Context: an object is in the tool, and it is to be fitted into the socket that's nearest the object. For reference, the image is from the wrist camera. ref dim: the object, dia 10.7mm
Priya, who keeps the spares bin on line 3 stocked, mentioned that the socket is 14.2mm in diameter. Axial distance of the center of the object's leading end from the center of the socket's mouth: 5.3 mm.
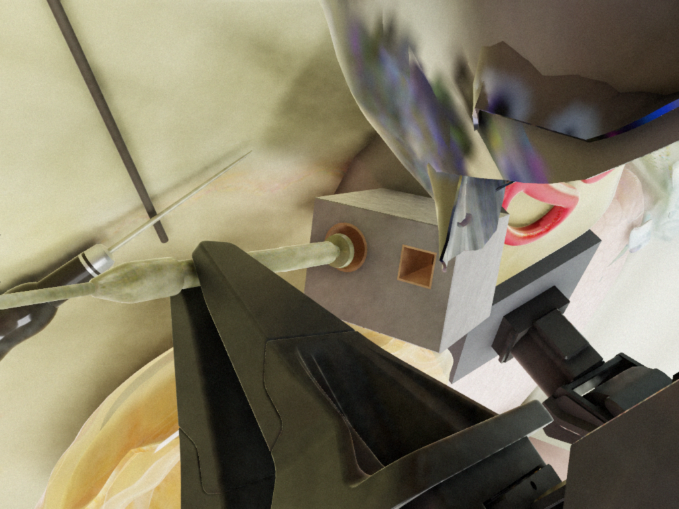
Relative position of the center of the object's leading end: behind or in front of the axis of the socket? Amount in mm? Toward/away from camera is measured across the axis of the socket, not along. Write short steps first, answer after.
Leading end at [342, 250], socket at [345, 247]
Gap along the axis ≈ 5.3 mm
Pushed straight in, it lands at [351, 247]
Its miss has a component of 5.5 px toward the viewer
Scale that way ≈ 2.65 px/mm
Offset = 5.5 / 2.65 = 2.1 mm
Final answer: 2.1 mm in front
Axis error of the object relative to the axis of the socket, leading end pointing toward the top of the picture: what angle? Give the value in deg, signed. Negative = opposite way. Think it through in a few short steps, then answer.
Leading end at [342, 250]
50 mm back along its center line: [234, 266]
If it were straight, that would be at [236, 280]
The difference has a component of 14.2 px toward the top of the picture
At about 4.11 px/mm, that's 14.2 / 4.11 = 3.5 mm
Its tail end leans asin(3.5 / 50) = 4° that way, so its leading end points toward the bottom of the picture
Final answer: -4
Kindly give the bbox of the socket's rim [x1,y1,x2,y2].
[326, 225, 364, 269]
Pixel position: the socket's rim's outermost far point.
[327, 252]
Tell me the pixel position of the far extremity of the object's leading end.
[329, 253]
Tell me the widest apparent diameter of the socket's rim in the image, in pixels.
45
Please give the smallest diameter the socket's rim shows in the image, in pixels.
38
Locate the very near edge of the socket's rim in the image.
[363, 242]
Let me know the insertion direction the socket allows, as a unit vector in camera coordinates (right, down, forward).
[0.52, -0.15, 0.84]
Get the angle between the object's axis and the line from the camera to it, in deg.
32
